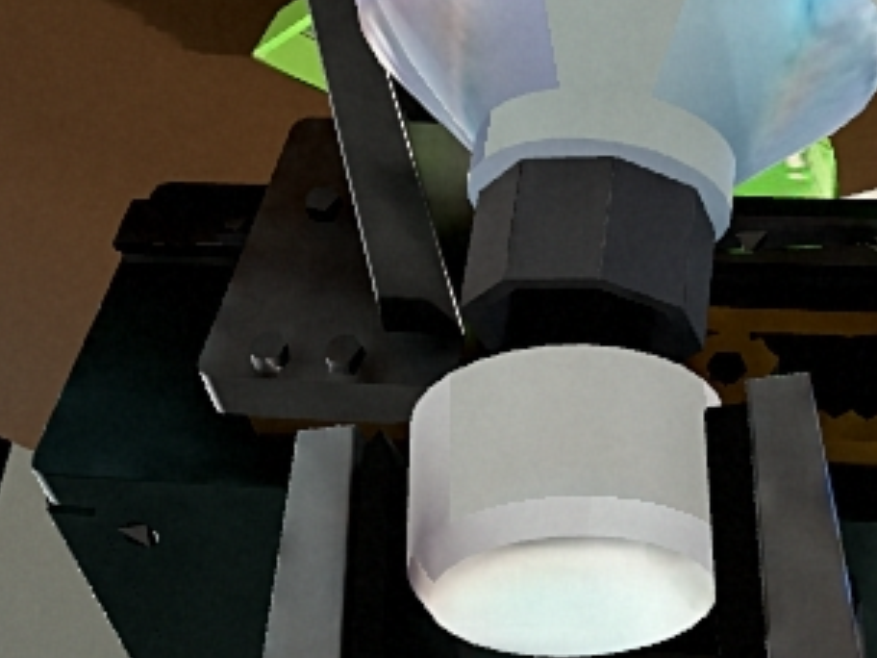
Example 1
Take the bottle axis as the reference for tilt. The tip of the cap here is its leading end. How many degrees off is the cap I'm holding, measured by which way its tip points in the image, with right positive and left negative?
-8°
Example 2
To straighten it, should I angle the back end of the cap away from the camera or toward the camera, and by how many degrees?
Away from the camera, 8 degrees
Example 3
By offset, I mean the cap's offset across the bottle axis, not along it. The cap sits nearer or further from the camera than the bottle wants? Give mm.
Further, 4.8 mm.
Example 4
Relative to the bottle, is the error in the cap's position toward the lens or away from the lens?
Away from the lens
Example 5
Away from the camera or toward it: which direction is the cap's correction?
Toward the camera.
